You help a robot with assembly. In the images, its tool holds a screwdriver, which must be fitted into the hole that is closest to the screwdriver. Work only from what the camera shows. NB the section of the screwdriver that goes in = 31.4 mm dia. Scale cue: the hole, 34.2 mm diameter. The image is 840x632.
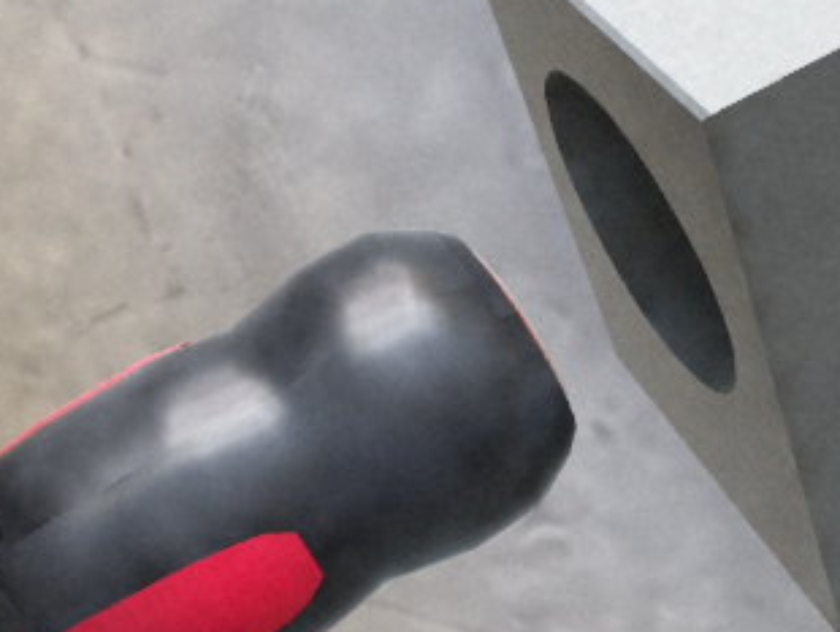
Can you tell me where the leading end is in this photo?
[519, 326]
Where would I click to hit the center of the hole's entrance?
[636, 234]
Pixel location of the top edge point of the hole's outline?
[547, 74]
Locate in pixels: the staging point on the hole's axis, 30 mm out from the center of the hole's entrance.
[348, 381]
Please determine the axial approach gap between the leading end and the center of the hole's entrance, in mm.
13.7 mm
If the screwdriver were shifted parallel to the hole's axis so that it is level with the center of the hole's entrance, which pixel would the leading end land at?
[656, 256]
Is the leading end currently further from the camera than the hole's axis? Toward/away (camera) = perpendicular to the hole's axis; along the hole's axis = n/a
no
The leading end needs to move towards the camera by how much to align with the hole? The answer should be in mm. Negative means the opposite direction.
-2.8
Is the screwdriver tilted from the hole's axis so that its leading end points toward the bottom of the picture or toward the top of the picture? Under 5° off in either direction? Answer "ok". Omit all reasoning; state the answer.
ok
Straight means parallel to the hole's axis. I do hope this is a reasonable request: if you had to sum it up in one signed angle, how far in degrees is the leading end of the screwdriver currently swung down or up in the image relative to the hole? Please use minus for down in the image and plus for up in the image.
+4°
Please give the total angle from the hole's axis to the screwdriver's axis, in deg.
4°
